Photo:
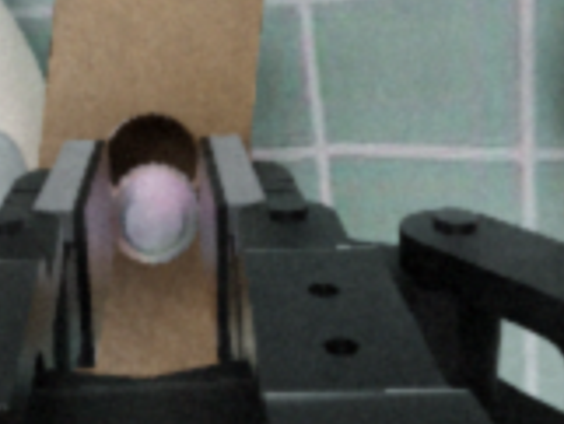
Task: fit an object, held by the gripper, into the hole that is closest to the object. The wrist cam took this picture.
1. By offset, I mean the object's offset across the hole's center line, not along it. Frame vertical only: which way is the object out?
Toward the bottom
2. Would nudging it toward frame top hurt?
No
